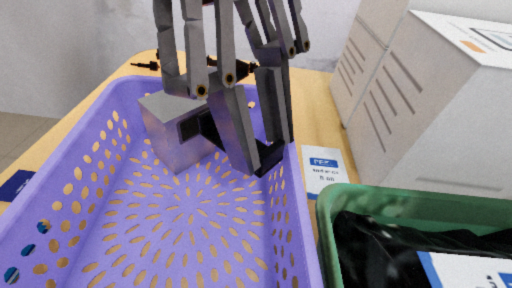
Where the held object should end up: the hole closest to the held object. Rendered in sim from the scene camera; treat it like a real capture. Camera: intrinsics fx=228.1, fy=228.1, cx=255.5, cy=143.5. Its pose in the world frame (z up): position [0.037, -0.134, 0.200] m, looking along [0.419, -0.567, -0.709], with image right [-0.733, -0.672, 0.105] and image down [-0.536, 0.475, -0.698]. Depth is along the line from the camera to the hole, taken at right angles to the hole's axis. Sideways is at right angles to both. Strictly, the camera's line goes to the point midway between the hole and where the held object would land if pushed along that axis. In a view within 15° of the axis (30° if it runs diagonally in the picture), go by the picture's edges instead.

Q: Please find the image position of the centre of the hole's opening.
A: (195, 125)

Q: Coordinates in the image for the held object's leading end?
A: (210, 118)

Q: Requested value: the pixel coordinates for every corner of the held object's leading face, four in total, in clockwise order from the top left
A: (196, 115), (222, 102), (223, 120), (199, 134)

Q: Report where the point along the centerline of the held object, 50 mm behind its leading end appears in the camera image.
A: (249, 144)

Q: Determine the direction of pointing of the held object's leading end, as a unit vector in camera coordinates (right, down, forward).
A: [-0.73, -0.48, 0.48]

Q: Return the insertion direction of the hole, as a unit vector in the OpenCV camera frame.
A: [-0.73, -0.54, 0.42]

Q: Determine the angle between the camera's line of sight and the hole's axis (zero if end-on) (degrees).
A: 50.7 degrees

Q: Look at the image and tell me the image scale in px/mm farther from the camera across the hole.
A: 0.7

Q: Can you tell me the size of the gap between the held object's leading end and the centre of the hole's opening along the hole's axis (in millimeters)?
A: 7.7 mm

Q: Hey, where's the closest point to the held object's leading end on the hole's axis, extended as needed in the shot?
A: (200, 129)

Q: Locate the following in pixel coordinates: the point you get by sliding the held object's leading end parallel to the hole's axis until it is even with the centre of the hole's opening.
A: (205, 114)

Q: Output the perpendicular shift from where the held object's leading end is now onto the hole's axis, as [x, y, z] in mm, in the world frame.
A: [0.0, 12.7, -7.0]

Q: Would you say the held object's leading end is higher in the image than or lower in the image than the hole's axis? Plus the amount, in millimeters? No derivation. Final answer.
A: higher, 14.4 mm

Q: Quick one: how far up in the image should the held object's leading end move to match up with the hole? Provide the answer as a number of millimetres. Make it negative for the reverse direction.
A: -14.4

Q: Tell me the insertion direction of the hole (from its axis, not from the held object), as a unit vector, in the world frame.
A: [1.00, 0.00, 0.00]

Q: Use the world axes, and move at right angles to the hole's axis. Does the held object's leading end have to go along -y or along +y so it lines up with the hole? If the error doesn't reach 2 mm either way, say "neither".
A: +y

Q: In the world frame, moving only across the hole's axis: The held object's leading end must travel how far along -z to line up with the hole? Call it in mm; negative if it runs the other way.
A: 7.0

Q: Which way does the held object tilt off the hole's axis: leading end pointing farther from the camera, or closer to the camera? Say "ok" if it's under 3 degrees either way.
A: farther

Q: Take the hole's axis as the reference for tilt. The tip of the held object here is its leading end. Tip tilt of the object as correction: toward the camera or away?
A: As correction, the tip should be tilted 4.1° toward the camera.

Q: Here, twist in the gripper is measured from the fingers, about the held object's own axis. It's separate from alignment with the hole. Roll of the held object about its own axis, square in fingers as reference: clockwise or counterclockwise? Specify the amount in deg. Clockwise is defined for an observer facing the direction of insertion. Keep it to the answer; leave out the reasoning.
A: counterclockwise, 0.5 degrees
